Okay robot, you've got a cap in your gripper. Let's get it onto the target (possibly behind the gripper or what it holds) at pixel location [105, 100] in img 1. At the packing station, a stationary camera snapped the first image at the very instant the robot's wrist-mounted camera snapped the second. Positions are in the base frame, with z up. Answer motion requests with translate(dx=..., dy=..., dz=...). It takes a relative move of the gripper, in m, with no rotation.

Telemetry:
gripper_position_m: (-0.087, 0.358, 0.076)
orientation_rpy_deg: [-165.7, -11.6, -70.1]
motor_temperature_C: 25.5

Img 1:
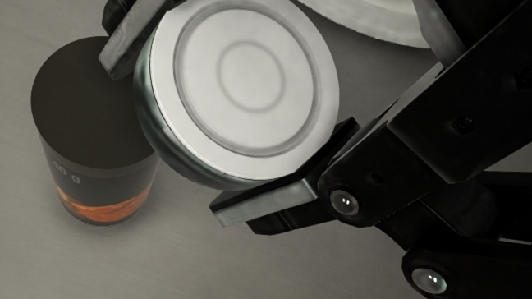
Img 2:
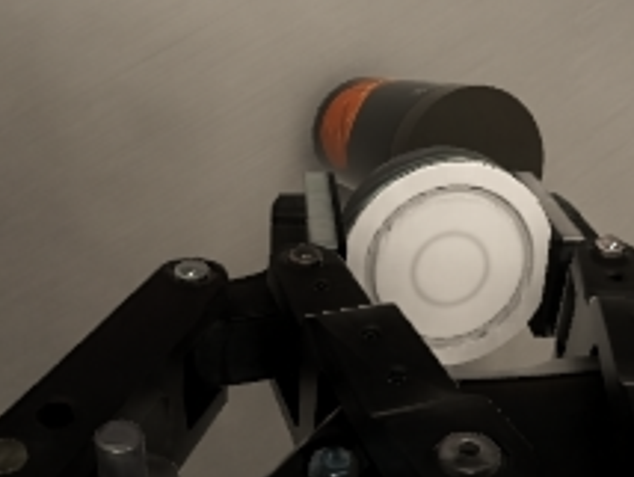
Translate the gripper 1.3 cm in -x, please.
translate(dx=-0.013, dy=0.000, dz=0.000)
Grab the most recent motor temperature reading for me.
25.5 C
